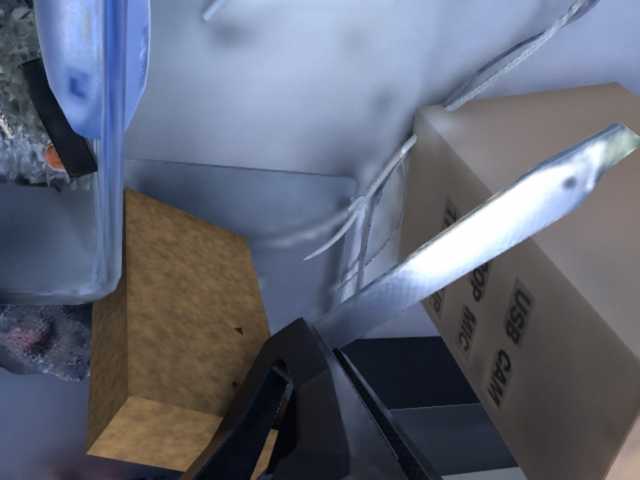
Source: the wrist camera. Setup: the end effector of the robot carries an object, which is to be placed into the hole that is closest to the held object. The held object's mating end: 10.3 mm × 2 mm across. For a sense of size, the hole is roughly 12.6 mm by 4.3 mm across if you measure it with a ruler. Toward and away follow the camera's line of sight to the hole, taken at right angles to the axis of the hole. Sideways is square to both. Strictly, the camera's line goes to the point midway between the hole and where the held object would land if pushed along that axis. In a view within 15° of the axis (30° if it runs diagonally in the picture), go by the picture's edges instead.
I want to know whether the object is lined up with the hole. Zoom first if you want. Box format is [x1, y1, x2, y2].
[210, 280, 360, 430]
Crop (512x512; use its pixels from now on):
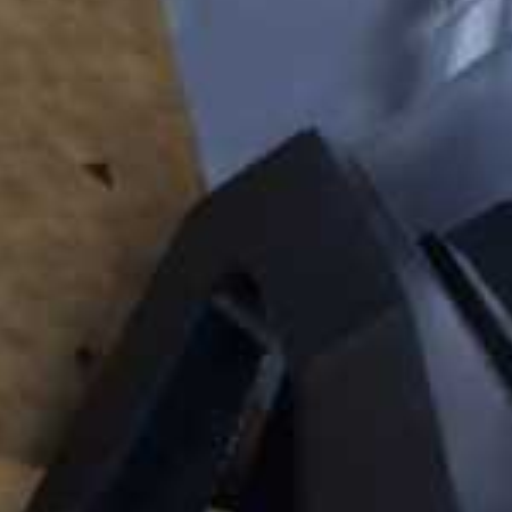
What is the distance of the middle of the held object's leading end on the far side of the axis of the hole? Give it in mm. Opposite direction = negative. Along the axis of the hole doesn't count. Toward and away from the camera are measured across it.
+2
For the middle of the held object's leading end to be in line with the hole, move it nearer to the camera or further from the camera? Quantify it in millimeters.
nearer, 2 mm
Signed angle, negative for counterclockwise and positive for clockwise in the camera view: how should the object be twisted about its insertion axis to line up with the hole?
-13°
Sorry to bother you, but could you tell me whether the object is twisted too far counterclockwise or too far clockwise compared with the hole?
Clockwise
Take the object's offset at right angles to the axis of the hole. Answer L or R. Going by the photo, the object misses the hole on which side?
L
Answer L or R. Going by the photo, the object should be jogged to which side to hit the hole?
R
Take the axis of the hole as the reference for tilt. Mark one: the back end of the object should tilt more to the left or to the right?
left
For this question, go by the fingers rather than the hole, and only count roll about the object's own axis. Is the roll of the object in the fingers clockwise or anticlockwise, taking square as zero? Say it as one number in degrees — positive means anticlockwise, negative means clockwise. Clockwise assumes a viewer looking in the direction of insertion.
0
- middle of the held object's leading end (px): (150, 350)
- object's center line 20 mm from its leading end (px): (335, 232)
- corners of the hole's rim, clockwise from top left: (74, 345), (200, 380), (210, 421), (81, 387)
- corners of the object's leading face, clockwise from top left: (112, 310), (188, 372), (187, 389), (110, 327)
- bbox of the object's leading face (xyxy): [110, 310, 188, 389]
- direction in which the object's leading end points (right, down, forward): [-0.78, 0.54, 0.32]
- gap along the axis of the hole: 1 mm
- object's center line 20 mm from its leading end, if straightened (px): (286, 192)
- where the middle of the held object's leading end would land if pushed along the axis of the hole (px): (142, 359)
